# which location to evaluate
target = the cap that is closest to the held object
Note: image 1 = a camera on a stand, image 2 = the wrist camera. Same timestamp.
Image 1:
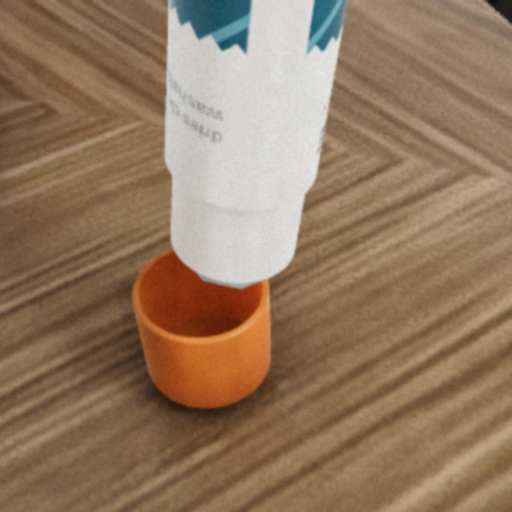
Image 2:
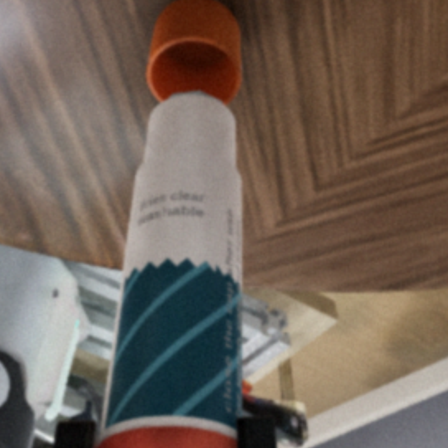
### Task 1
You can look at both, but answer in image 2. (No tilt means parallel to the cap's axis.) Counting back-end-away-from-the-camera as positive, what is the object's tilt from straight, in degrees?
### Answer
8 degrees
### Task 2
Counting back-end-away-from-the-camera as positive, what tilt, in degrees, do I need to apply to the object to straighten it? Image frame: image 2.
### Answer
-8 degrees
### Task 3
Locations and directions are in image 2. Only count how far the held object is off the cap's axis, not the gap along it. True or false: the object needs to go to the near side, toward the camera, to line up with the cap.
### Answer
True
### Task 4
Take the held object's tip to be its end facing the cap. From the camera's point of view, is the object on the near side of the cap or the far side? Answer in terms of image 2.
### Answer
The far side.
